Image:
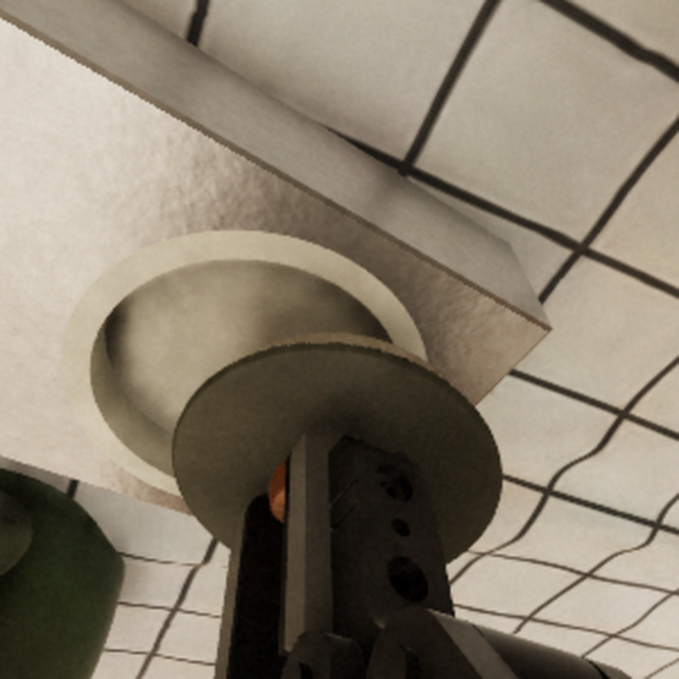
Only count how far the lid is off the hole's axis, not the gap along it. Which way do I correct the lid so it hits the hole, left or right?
left

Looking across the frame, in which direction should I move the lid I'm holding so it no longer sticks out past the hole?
To the left.

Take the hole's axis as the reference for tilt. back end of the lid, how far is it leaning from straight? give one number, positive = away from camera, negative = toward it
-4°

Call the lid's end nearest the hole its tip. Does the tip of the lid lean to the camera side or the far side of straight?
It leans to the far side, by 4°.

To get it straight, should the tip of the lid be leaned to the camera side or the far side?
Lean it 4° to the camera side.

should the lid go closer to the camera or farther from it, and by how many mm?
closer to the camera, 4 mm

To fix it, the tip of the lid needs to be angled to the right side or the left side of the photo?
It needs to be angled to the left side.

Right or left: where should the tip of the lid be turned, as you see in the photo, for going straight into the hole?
left
